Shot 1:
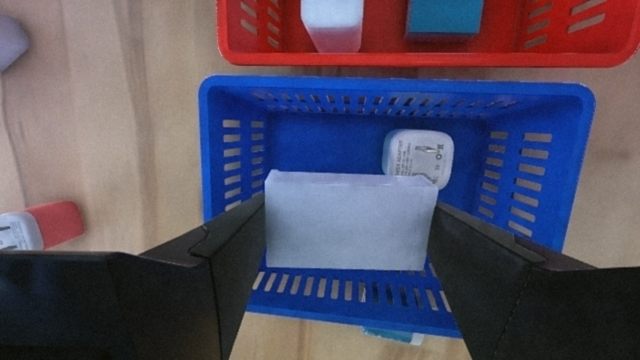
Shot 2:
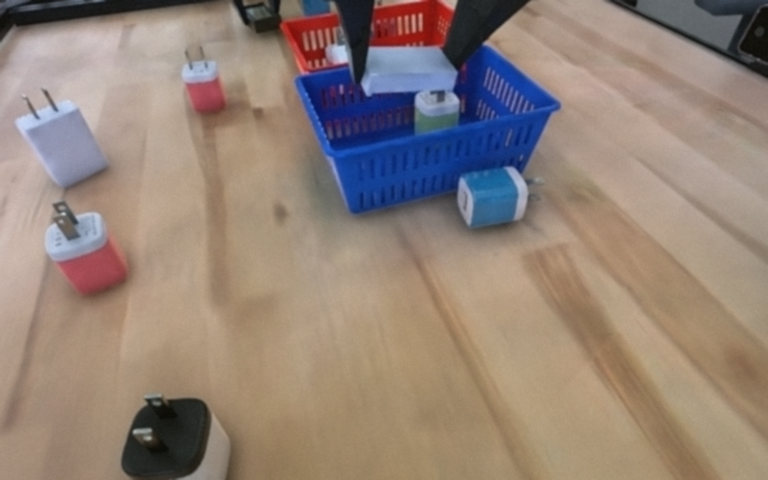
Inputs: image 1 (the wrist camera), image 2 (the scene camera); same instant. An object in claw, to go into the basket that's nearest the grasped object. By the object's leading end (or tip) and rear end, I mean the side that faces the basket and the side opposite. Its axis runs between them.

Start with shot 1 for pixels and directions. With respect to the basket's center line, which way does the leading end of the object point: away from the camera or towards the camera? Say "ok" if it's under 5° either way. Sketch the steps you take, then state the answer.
Leading end at (344, 211)
10 mm back along its center line: (347, 223)
If it were straight, that would be at (343, 219)
The difference has a component of 3.6 px away from the camera
At about 2.61 px/mm, that's 3.6 / 2.61 = 1.4 mm
Its rear end leans asin(1.4 / 10) = 8° that way, so its leading end points towards the camera
So: Towards
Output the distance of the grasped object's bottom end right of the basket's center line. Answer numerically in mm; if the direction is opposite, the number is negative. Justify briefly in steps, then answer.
Leading end at (344, 211), basket at (371, 214)
Gap along the axis ≈ 7.3 mm
Pushed straight in, it lands at (345, 206)
Its miss has a component of 25.7 px left
Scale that way ≈ 2.37 px/mm
Offset = 25.7 / 2.37 = 10.8 mm
So: -10.8
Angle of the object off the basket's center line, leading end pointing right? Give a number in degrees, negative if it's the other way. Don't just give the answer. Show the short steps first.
Leading end at (344, 211)
10 mm back along its center line: (347, 223)
If it were straight, that would be at (343, 219)
The difference has a component of 3.7 px right
At about 2.74 px/mm, that's 3.7 / 2.74 = 1.4 mm
Its rear end leans asin(1.4 / 10) = 8° that way, so its leading end points left
So: -8
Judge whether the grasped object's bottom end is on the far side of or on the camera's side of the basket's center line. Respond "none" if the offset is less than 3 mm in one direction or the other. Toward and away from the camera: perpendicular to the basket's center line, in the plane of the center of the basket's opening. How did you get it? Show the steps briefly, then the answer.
Shot 1: leading end at (344, 211), basket at (371, 214)
Shot 2: leading end at (402, 80), basket at (419, 90)
Let g be the gap along the axis, d the offset away from shot 1's camera, and s the offset to the right in shot 1
s ≈ -10.8 mm
In shot 1 it looks -2.8 mm out along the axis: 0.31 g + 0.94 d + 0.14 s = -2.8
In shot 2 it looks 5.8 mm out along the axis: 0.89 g - 0.4 d + 0.21 s = 5.8
Solving: g = 7.4 mm, d = -3.8 mm
So: Camera's side
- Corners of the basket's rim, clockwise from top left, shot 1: (205, 84), (586, 94), (532, 340), (214, 301)
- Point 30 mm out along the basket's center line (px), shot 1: (376, 243)
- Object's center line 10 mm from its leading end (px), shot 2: (405, 66)
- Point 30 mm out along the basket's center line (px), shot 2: (420, 44)
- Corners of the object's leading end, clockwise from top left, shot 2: (352, 68), (433, 66), (452, 93), (366, 96)
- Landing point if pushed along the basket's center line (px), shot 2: (402, 91)
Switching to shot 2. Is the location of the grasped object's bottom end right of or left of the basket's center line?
Left
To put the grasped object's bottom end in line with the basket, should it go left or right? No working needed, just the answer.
Right
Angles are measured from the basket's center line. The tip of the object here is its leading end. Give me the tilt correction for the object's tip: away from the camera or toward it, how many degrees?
Toward the camera, 4°
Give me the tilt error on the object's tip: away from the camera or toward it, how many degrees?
Away from the camera, 4°
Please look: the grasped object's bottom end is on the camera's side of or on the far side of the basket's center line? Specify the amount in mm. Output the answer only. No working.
1.4 mm to the camera's side
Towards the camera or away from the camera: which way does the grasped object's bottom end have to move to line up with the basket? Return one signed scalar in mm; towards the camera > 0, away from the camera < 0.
-1.4
